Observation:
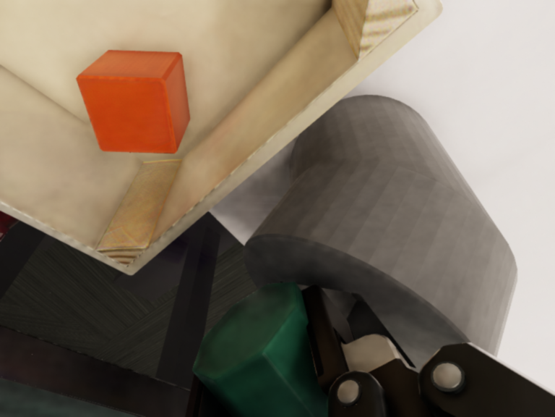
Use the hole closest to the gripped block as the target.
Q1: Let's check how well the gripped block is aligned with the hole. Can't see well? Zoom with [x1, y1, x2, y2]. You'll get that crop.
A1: [170, 127, 460, 417]
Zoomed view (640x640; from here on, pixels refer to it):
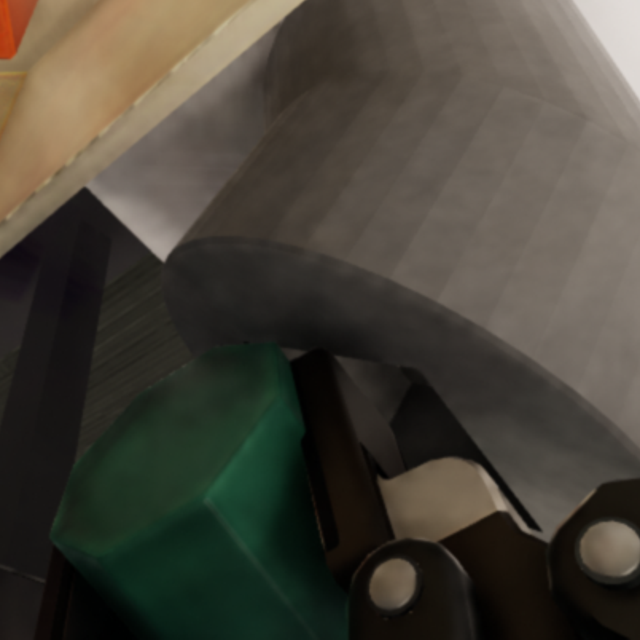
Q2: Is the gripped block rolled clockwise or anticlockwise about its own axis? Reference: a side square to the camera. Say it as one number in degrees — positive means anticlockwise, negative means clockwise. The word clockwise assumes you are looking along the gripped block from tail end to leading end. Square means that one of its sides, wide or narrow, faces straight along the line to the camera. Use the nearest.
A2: -34
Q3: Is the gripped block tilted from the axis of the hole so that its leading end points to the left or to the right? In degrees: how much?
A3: right, 4 degrees
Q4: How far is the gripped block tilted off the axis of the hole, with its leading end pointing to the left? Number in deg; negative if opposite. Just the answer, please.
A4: -4
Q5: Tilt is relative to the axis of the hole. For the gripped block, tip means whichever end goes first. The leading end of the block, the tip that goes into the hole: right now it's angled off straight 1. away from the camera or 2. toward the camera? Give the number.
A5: 1
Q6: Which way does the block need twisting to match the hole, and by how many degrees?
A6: Clockwise, 7°
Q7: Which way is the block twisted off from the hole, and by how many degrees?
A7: Counterclockwise, 7°
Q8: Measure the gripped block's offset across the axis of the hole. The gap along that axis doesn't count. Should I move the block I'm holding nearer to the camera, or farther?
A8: I should move it farther.
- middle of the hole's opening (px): [384, 431]
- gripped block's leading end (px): [314, 437]
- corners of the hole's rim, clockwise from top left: [240, 339], [418, 368], [546, 535], [361, 474]
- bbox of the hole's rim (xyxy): [240, 339, 546, 535]
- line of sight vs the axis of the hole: 71 degrees
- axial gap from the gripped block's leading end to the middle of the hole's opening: 9 mm
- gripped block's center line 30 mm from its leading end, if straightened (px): [207, 622]
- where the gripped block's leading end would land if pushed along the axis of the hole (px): [341, 390]
